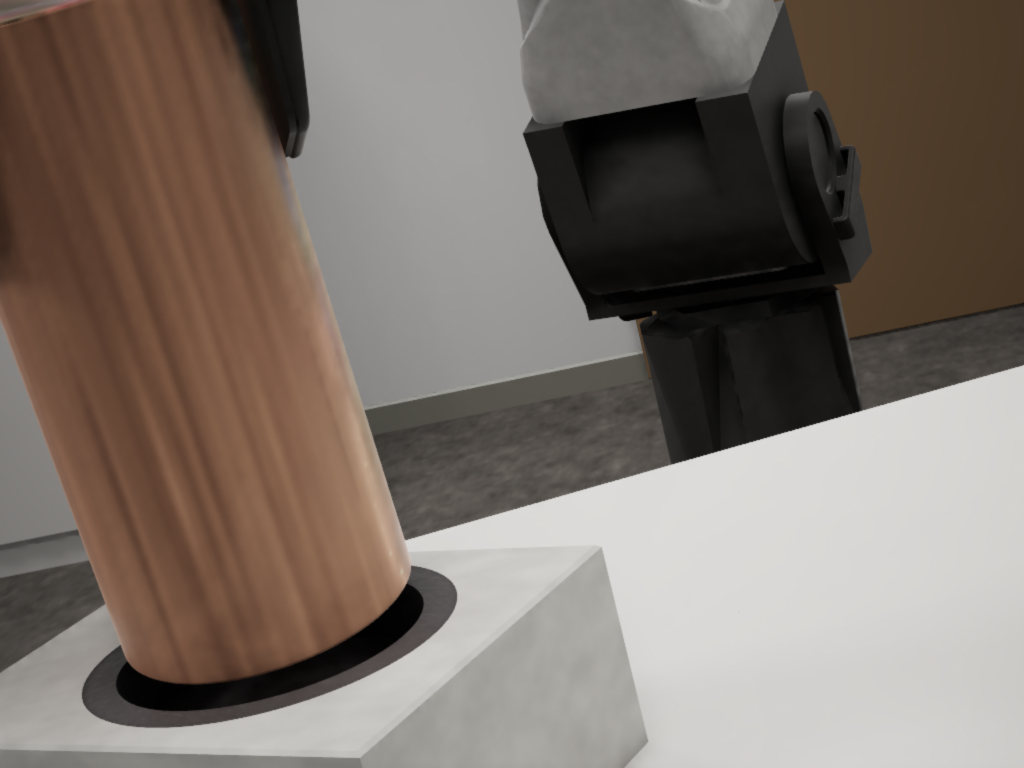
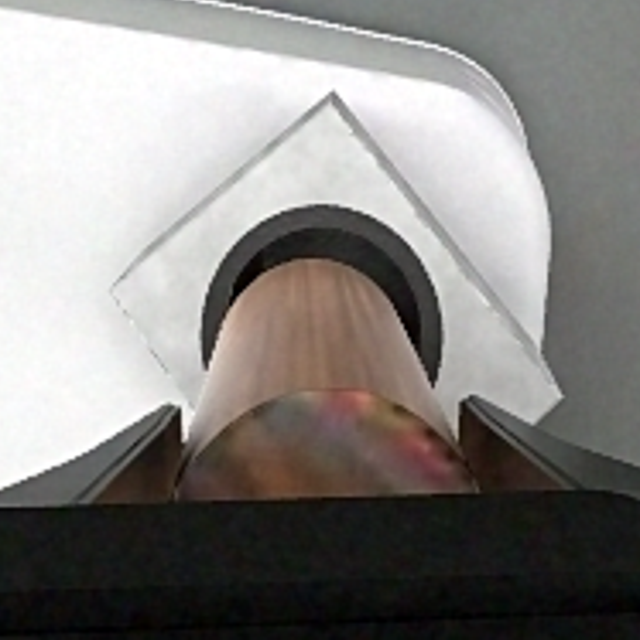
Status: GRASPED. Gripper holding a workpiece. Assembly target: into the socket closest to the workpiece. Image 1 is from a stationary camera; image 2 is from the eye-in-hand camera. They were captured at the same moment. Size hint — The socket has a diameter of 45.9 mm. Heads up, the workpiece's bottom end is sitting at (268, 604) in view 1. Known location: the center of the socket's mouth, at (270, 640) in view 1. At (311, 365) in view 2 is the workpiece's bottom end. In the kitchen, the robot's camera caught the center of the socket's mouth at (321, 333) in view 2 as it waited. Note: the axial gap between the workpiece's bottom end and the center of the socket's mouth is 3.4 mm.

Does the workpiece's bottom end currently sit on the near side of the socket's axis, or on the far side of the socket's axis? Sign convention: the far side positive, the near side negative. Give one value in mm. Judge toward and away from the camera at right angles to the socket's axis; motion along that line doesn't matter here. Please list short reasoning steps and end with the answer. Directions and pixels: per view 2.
View 2: leading end at (311, 365), socket at (321, 333)
View 1: leading end at (268, 604), socket at (270, 640)
Let g be the gap along the axis, d the offset away from view 2's camera, and s the offset to the right in view 2
s ≈ -1.4 mm
In view 2 it looks 6.5 mm out along the axis: 0.33 g + 0.95 d + 0.01 s = 6.5
In view 1 it looks 5.1 mm out along the axis: 0.95 g + 0.33 d - 0.02 s = 5.1
Solving: g = 3.4 mm, d = 5.7 mm
So: 5.7
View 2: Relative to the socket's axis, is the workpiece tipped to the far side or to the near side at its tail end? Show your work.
Leading end at (311, 365)
50 mm back along its center line: (317, 450)
If it were straight, that would be at (297, 485)
The difference has a component of 36.4 px to the near side
At about 6.53 px/mm, that's 36.4 / 6.53 = 5.6 mm
Its tail end leans asin(5.6 / 50) = 6° that way, so its leading end points to the far side
So: near side
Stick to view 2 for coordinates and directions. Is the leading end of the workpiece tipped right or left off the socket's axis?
left
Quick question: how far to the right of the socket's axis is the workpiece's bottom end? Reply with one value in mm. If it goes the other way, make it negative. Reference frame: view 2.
-1.4
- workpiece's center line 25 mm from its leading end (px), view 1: (217, 454)
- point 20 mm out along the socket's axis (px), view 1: (234, 512)
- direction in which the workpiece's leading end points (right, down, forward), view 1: [0.25, 0.90, 0.36]
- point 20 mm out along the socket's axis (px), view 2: (317, 369)
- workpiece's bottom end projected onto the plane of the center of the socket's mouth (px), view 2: (312, 359)
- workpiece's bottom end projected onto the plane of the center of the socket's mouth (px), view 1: (274, 625)
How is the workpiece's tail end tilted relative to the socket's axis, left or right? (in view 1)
left
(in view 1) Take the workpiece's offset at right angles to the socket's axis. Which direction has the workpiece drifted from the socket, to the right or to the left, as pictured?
It has drifted to the right.
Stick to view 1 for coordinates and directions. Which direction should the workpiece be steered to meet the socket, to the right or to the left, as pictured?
It should be steered to the left.
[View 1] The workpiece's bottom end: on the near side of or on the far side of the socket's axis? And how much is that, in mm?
5.7 mm to the far side
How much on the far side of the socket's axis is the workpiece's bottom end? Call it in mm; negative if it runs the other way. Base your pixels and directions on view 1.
5.7
